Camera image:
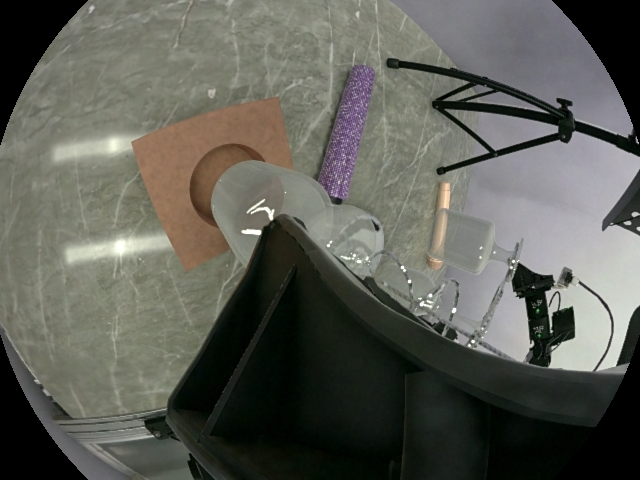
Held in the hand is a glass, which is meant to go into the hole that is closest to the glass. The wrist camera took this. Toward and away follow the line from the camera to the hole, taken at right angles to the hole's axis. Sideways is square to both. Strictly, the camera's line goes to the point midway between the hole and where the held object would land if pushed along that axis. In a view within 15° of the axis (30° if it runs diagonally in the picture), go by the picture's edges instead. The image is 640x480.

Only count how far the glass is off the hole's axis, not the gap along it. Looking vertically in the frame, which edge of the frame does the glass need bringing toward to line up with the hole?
The top edge
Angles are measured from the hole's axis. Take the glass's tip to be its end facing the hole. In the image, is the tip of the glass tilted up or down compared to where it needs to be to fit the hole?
up
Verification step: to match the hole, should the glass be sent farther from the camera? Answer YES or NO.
NO
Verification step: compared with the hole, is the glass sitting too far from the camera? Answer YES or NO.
YES
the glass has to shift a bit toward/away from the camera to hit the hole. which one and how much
toward, 18.5 mm
